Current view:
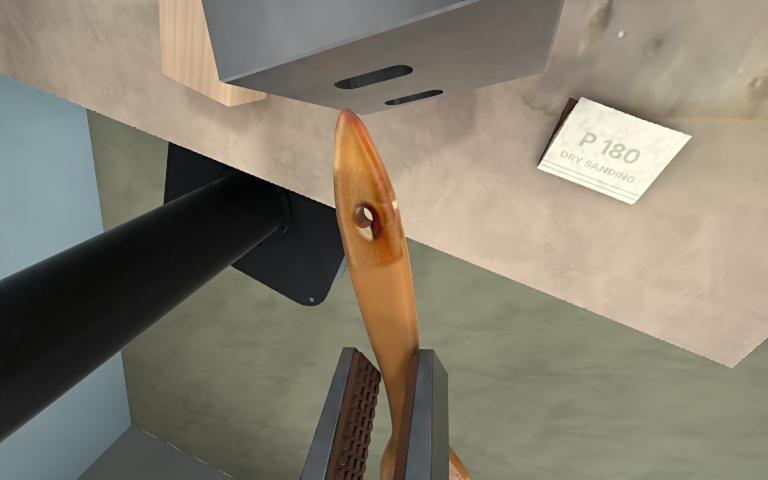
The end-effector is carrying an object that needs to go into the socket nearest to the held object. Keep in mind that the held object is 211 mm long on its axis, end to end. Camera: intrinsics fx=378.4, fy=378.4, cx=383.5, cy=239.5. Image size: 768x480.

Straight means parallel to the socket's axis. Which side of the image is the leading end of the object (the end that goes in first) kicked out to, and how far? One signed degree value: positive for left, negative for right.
2°
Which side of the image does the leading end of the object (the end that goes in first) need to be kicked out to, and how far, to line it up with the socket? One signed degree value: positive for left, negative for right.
-2°
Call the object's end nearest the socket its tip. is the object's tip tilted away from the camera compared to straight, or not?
no
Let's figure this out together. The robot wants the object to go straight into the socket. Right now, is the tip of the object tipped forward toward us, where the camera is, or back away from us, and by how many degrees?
Forward toward us, 5 degrees.
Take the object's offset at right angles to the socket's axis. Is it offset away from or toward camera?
Toward
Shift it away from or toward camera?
Away
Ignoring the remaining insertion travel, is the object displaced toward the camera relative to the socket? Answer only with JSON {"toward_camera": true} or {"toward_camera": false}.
{"toward_camera": true}
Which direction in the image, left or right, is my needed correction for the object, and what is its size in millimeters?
Right, 10 mm
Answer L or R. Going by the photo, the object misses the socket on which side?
L
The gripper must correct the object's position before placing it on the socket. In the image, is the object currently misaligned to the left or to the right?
To the left
